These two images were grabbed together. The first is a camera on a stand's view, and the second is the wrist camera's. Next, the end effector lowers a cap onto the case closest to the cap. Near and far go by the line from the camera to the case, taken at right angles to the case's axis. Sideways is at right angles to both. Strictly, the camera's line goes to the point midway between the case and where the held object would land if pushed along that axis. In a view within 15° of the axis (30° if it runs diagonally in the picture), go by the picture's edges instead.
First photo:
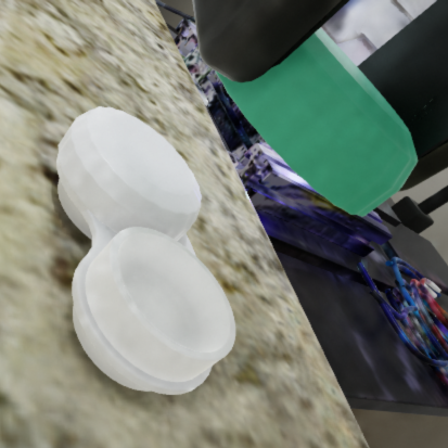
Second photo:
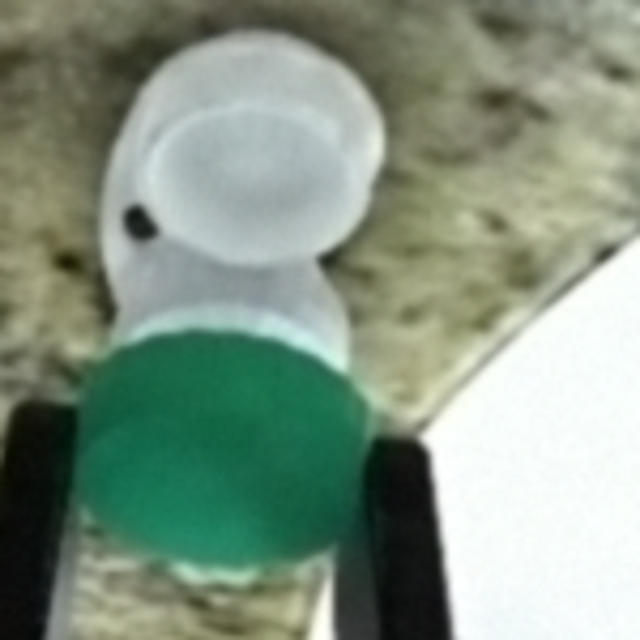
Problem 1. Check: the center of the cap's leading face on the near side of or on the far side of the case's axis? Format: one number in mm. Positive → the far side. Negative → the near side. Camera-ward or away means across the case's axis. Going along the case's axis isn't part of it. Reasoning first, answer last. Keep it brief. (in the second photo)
The second photo: leading end at (225, 427), case at (252, 186)
The first photo: leading end at (290, 129), case at (177, 289)
Let g be the gap along the axis, d the offset away from the second photo's camera, and s the offset to the right in the second photo
s ≈ 0.0 mm
In the second photo it looks 25.2 mm out along the axis: 0.68 g + 0.73 d = 25.2
In the first photo it looks -6.1 mm across the axis (down is positive): -0.73 d - 0.68 s = -6.1
Solving: g = 28.1 mm, d = 8.4 mm
Answer: 8.4
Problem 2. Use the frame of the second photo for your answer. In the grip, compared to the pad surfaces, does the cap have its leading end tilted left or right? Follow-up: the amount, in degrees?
4 degrees right
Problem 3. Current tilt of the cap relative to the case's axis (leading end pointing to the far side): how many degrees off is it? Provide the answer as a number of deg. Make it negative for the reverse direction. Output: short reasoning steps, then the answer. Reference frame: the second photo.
If it were straight, the cap would be seen about 54° from end-on
It's seen about 54° from end-on
Its back end leans 54 - 54 = 0°
Answer: 0
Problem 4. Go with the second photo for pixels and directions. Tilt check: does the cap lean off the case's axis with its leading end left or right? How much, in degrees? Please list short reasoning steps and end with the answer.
Leading end at (225, 427)
10 mm back along its center line: (214, 507)
If it were straight, that would be at (216, 508)
The difference has a component of 1.8 px left
At about 10.02 px/mm, that's 1.8 / 10.02 = 0.2 mm
Its back end leans asin(0.2 / 10) = 1° that way, so its leading end points right
Answer: 1 degree right
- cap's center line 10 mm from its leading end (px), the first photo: (351, 71)
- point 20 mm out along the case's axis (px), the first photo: (267, 208)
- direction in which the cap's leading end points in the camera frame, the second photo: [0.11, -0.80, 0.59]
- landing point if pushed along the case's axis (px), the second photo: (246, 237)
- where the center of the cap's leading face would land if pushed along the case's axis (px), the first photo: (166, 252)
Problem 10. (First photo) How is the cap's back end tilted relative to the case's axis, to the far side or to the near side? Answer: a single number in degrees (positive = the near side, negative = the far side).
0
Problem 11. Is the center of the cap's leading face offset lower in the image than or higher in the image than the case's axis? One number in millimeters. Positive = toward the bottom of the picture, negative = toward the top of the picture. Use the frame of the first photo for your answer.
-5.8
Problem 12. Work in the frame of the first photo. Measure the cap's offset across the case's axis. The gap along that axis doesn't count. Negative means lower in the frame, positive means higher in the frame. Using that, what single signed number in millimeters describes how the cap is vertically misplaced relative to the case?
+5.8 mm
